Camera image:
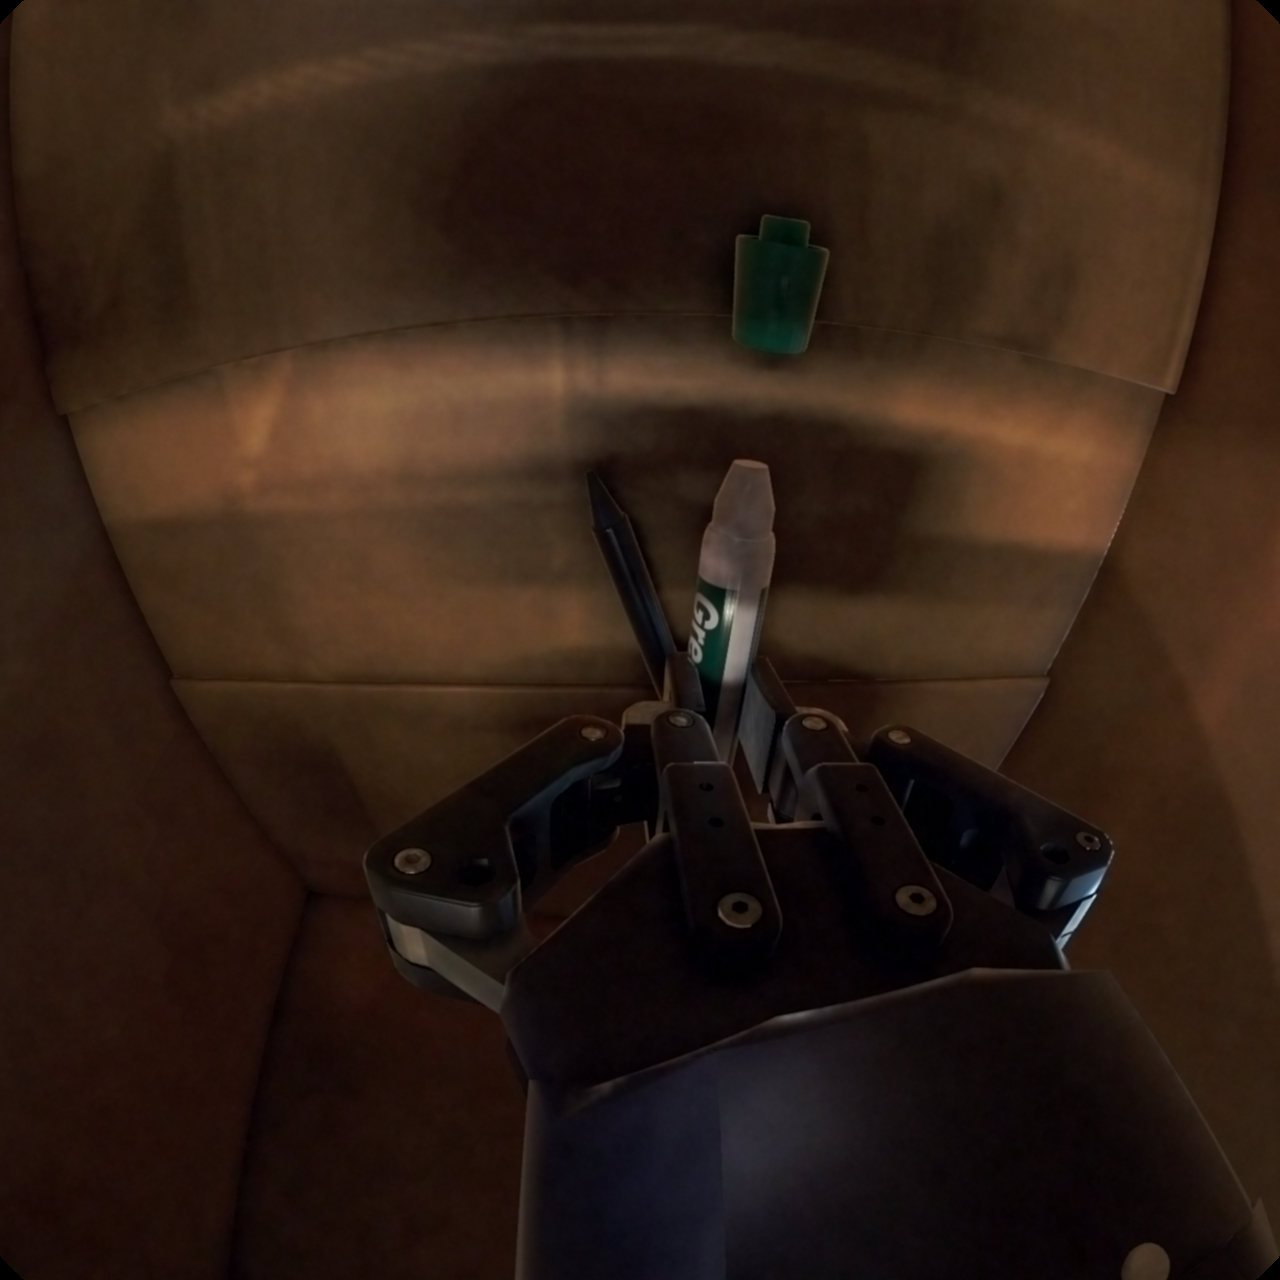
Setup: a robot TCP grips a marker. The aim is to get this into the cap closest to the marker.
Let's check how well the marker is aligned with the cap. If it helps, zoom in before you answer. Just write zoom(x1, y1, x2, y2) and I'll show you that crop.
zoom(510, 230, 980, 700)
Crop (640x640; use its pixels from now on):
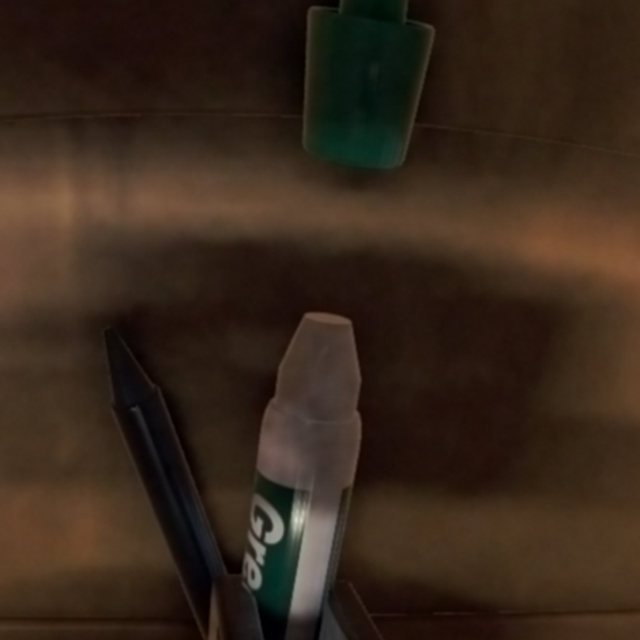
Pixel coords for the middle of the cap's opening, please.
(353, 153)
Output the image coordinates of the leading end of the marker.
(327, 318)
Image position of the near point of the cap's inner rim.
(351, 163)
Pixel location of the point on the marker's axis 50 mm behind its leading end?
(289, 572)
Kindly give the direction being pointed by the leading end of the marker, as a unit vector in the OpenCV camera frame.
[0.08, -0.87, -0.48]
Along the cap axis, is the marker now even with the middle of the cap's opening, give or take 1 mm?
No
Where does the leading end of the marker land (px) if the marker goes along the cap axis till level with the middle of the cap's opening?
(352, 157)
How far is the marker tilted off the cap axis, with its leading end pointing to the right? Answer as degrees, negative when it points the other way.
-1
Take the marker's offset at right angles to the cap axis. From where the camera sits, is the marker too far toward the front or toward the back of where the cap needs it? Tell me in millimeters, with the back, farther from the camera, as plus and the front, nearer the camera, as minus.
-2.7 mm
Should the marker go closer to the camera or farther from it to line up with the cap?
Farther
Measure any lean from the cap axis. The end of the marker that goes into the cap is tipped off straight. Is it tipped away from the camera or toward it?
away
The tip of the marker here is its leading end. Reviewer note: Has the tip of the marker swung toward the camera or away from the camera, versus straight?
The tip has swung 13° away from the camera.
